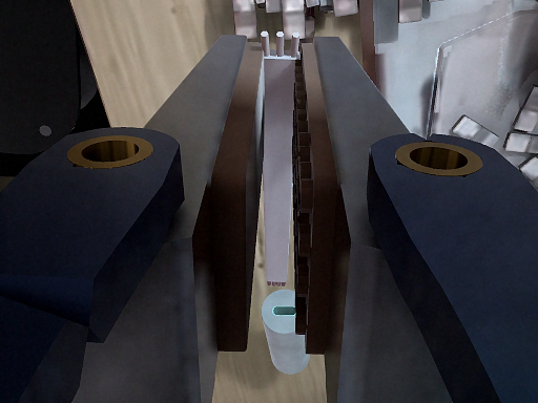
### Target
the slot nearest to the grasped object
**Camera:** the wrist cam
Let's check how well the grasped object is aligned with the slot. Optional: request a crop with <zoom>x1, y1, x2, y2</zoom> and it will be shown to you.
<zoom>220, 230, 330, 340</zoom>
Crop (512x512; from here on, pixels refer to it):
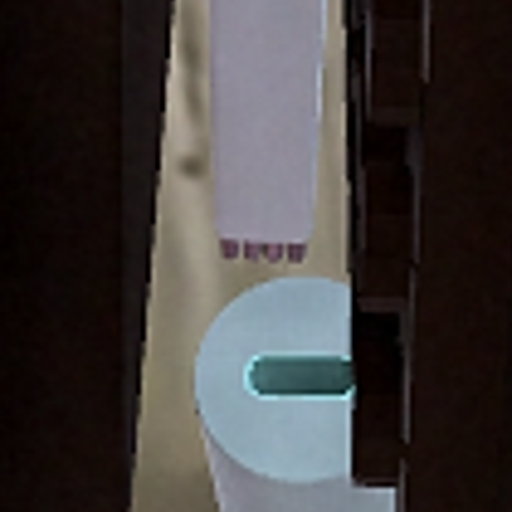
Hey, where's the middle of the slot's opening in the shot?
(301, 376)
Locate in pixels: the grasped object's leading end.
(263, 253)
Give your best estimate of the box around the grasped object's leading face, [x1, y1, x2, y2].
[220, 243, 305, 262]
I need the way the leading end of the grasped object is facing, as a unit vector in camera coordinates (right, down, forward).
[0.01, 0.47, 0.88]
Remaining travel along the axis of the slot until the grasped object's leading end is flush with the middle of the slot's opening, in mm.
18 mm
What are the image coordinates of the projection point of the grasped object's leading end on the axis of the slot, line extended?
(288, 283)
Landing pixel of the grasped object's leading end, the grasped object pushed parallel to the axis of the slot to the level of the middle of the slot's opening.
(277, 347)
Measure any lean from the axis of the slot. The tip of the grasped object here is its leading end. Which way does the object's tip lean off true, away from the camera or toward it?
Away
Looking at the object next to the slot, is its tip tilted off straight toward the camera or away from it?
Its tip is tilted off away from the camera.
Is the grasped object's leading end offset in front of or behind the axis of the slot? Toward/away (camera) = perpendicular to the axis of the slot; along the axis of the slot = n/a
behind
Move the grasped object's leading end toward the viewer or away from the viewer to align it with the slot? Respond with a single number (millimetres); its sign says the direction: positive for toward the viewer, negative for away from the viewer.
+2
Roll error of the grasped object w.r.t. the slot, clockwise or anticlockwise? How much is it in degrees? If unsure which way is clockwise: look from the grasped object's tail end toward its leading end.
0 deg
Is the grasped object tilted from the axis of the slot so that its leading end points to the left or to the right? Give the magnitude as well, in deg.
3 deg left
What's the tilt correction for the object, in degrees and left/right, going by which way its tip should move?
3° right
